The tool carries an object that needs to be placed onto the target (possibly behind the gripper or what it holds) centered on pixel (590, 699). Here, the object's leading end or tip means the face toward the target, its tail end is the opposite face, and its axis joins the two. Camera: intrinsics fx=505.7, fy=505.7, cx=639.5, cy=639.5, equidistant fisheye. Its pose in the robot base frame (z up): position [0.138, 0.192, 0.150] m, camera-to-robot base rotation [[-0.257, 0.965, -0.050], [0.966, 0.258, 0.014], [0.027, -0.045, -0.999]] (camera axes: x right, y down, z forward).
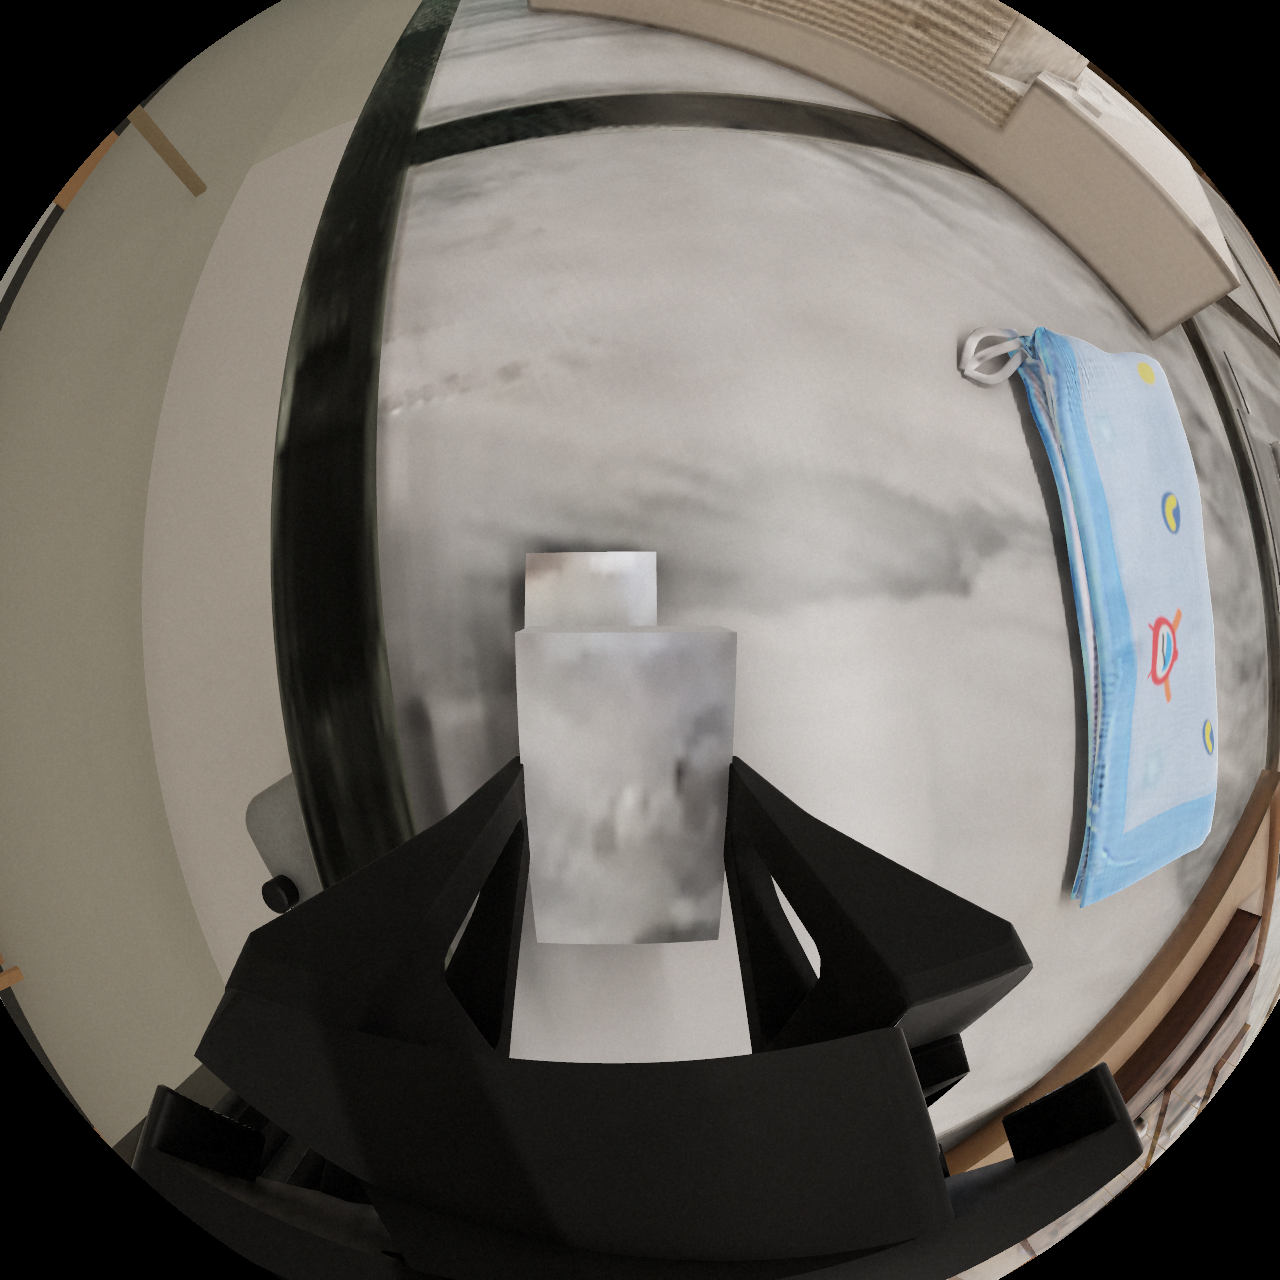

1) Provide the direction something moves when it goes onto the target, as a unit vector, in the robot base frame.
[0.00, 0.00, -1.00]

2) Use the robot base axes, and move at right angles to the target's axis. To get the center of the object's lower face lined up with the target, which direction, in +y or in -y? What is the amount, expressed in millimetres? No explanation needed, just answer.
13.9 mm -y

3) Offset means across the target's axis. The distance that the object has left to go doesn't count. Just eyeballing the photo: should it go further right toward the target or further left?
It should go further left.

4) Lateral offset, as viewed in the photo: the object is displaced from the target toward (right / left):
Right

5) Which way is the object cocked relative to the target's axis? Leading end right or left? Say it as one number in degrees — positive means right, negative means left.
-1

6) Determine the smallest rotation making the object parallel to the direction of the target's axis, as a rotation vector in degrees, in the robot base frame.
[3, -8, 0]

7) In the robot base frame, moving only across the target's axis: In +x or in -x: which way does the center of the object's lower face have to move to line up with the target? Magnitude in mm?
16.8 mm -x

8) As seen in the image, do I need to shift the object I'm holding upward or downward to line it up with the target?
upward

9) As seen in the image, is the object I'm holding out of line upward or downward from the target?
downward

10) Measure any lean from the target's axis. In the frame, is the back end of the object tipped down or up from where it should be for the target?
down

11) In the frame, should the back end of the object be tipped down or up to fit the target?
up
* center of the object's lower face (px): (625, 780)
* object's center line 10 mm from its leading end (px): (626, 796)
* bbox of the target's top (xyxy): [524, 550, 658, 841]
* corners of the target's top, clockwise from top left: (524, 552), (657, 550), (658, 841), (528, 840)
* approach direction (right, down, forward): [-0.03, 0.05, 1.00]

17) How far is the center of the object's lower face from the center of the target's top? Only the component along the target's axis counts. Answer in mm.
Hard to tell from nearly end-on: about 3 to 18 mm. A side view would settle it.
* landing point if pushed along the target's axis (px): (625, 773)
